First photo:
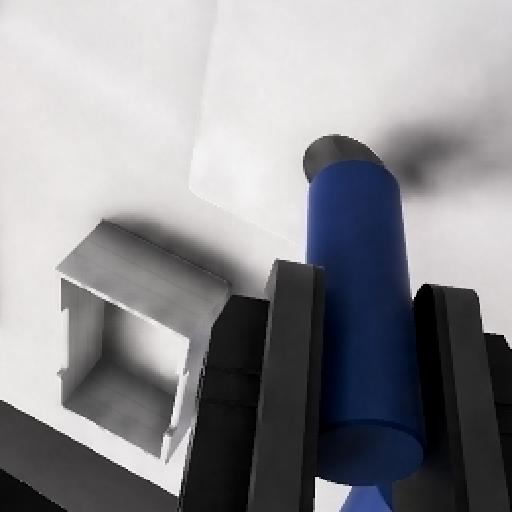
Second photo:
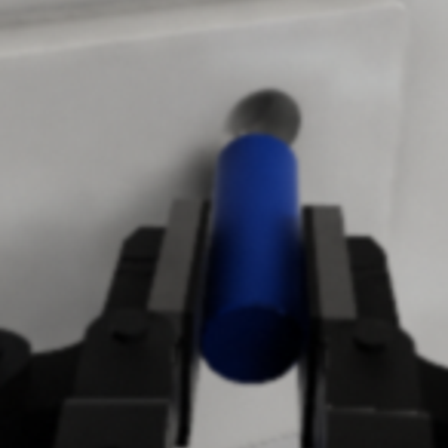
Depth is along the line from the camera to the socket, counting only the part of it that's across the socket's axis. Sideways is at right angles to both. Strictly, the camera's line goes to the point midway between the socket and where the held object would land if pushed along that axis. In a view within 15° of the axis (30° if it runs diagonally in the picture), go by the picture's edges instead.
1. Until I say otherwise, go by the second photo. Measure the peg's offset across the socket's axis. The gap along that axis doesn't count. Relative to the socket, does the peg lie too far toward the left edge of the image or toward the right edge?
It lies too far toward the left edge.
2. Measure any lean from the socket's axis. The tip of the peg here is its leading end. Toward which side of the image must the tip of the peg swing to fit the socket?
Left
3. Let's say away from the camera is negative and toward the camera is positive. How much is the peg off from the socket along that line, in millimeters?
-0.9 mm
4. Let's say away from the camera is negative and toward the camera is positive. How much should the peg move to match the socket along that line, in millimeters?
+0.9 mm
